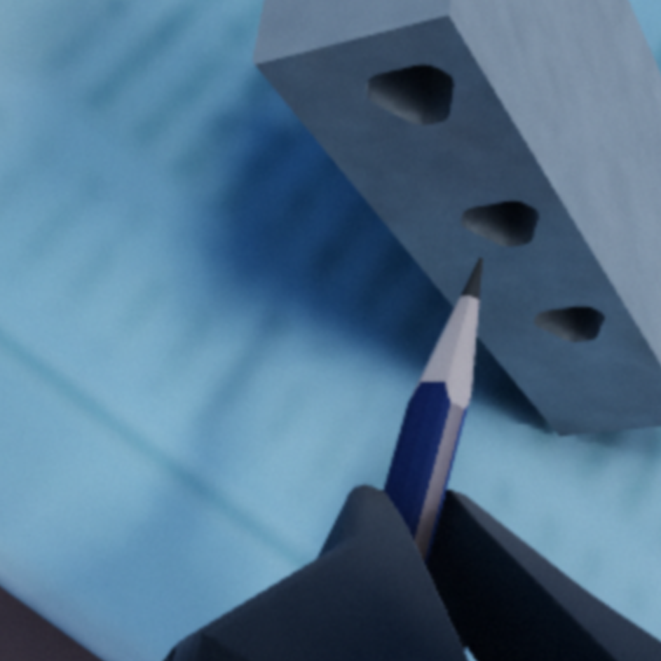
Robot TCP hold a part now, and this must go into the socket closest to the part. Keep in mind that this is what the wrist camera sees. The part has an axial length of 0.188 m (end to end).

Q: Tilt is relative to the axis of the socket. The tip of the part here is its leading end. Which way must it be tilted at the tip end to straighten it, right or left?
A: left
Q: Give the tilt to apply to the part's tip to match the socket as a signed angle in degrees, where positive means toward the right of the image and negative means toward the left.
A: -8°
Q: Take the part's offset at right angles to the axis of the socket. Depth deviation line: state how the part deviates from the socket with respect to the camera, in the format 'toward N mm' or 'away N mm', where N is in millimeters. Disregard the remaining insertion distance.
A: away 1.5 mm
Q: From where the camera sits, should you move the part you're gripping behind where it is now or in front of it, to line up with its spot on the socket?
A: In front
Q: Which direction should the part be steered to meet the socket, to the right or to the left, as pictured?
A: It should be steered to the right.
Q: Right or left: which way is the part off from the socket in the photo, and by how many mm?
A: Left, 2.2 mm
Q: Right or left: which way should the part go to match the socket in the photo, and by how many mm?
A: Right, 2.2 mm
